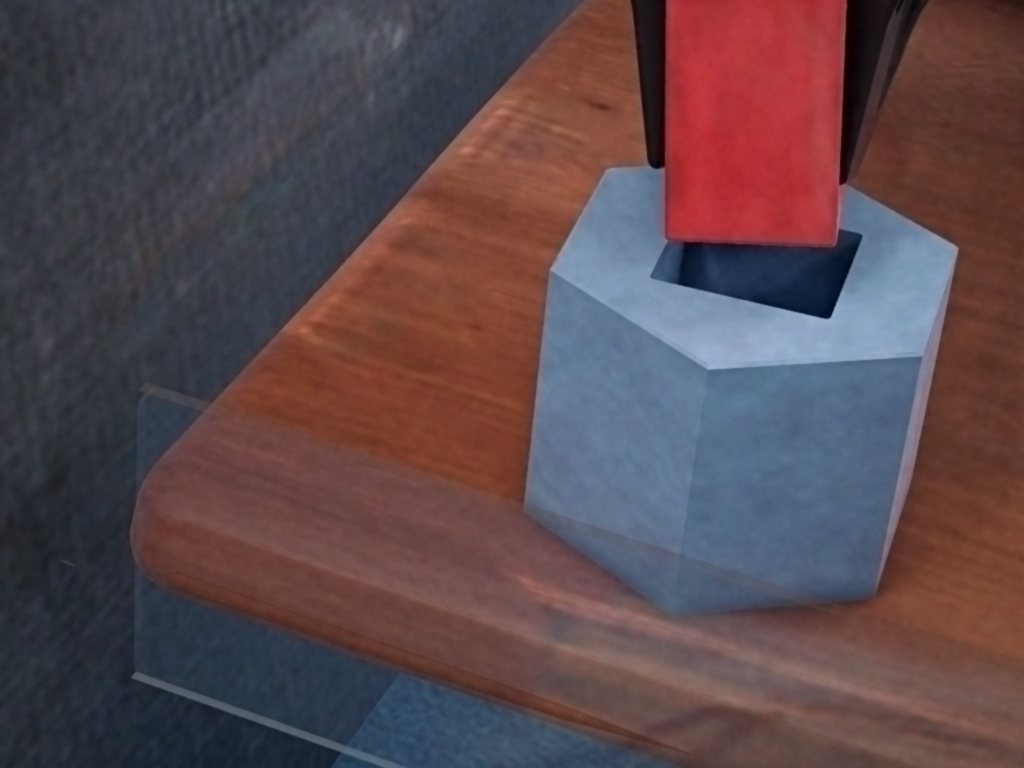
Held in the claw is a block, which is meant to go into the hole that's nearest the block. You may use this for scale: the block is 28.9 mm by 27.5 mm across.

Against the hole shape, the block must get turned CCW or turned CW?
CW
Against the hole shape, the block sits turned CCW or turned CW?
CCW
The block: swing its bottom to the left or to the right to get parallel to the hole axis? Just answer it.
Left
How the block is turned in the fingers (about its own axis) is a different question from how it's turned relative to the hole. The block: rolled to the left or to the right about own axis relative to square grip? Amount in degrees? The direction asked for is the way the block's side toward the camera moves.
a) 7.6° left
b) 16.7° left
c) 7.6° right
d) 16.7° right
c
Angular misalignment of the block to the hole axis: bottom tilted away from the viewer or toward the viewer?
Toward
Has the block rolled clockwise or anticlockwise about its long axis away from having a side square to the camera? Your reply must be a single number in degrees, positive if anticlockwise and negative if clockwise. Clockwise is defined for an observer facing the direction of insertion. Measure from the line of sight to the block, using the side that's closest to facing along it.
-3.7
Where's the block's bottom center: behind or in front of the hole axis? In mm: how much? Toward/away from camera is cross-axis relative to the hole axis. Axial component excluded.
Behind, 1.5 mm
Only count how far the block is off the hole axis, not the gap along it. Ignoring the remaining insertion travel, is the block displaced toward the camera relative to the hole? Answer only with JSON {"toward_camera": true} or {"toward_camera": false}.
{"toward_camera": false}
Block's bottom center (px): [755, 215]
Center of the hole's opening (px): [758, 255]
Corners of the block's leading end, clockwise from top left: [679, 184], [843, 190], [836, 249], [664, 242]
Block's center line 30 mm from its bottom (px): [759, 49]
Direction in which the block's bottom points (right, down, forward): [0.02, 0.91, 0.42]
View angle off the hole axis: 59.0°
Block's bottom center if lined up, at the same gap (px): [763, 221]
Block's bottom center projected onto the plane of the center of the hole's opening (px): [750, 250]
